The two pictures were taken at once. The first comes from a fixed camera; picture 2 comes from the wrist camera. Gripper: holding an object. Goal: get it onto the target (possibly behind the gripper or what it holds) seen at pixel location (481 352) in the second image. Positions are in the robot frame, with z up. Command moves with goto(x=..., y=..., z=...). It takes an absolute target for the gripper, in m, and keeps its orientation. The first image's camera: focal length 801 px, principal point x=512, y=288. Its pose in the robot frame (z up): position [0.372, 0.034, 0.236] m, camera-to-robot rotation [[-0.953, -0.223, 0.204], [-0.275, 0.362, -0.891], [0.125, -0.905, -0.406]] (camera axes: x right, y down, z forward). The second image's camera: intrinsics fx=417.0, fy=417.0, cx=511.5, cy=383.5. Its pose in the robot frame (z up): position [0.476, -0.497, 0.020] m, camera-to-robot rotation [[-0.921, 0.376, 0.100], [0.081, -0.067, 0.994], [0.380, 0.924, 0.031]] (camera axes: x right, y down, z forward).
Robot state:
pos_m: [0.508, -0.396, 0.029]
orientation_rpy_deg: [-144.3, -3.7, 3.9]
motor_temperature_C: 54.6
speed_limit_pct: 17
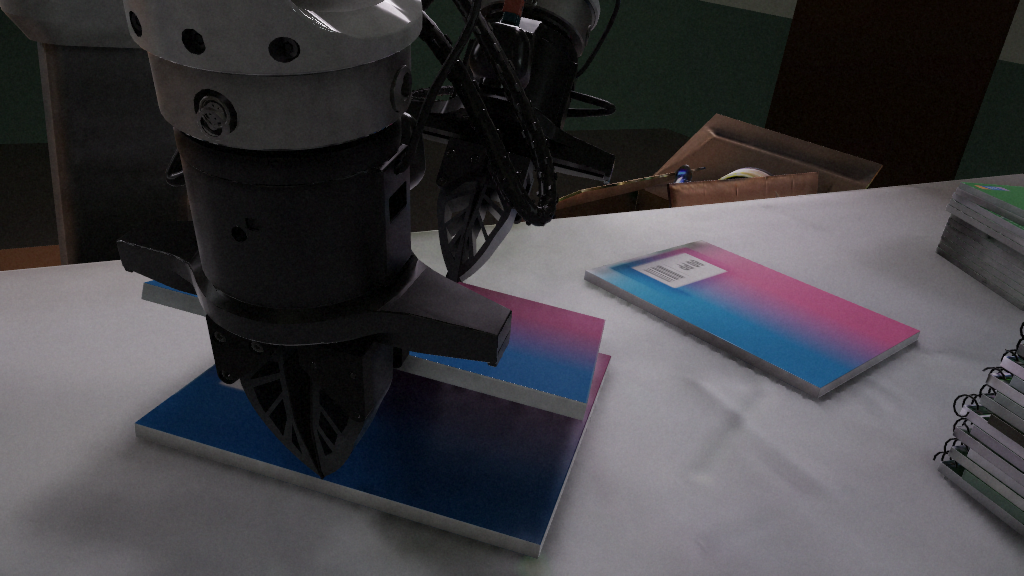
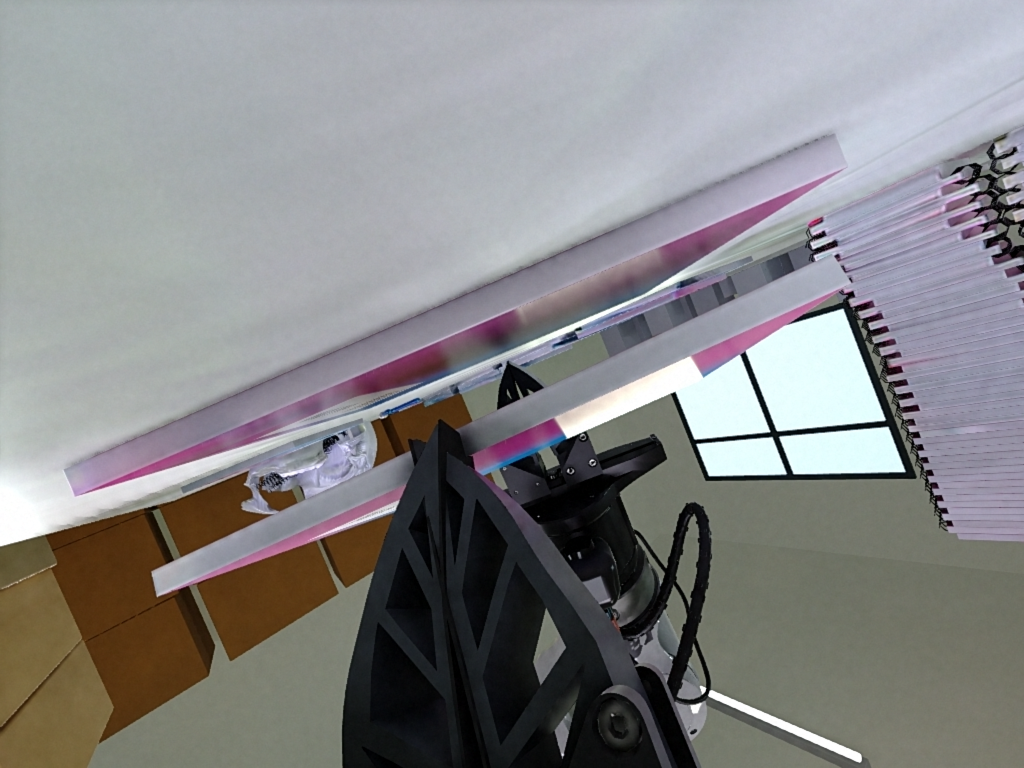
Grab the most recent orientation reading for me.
[-144.3, -3.7, 3.9]
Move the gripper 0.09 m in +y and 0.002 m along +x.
goto(x=0.510, y=-0.306, z=0.029)
